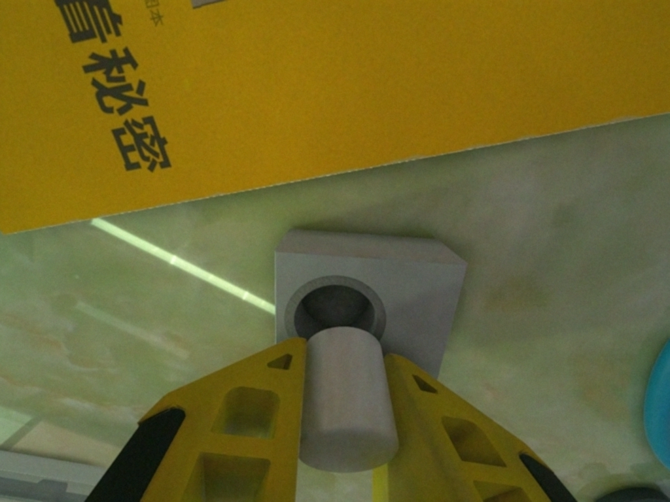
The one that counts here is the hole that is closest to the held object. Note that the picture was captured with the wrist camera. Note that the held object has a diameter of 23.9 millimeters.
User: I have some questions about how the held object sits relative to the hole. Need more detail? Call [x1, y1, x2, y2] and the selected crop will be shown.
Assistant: [240, 210, 510, 480]
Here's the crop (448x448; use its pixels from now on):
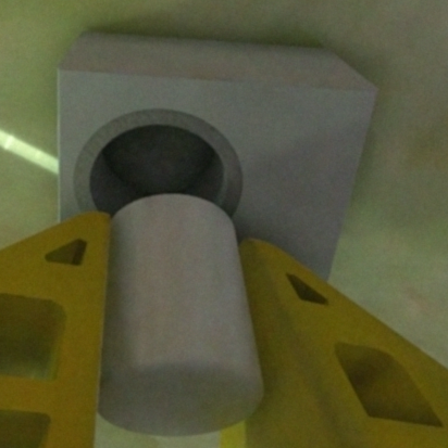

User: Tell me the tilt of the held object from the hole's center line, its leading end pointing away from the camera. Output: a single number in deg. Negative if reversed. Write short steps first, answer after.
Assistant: If it were straight, the held object would be seen about 41° from end-on
It's seen about 54° from end-on
Its rear end leans 54 - 41 = 13° away from the camera, so its leading end points toward the camera
=> -13

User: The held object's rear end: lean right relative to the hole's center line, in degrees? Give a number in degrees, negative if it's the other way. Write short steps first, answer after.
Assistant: Leading end at [170, 238]
20 mm back along its center line: [174, 356]
If it were straight, that would be at [172, 337]
The difference has a component of 1.7 px right
At about 6.91 px/mm, that's 1.7 / 6.91 = 0.2 mm
Its rear end leans asin(0.2 / 20) = 1° that way, so its leading end points left
=> +1

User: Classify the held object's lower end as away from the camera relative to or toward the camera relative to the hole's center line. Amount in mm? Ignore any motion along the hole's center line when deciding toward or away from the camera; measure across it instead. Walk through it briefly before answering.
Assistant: Leading end at [170, 238], hole at [157, 185]
Gap along the axis ≈ 3.1 mm
Pushed straight in, it lands at [169, 227]
Its miss has a component of 41.4 px away from the camera
Scale that way ≈ 4.39 px/mm
Offset = 41.4 / 4.39 = 9.4 mm
=> 9.4 mm away
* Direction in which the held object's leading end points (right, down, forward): [-0.01, -0.53, 0.85]
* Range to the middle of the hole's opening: 8.3 cm
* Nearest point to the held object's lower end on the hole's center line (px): [157, 196]
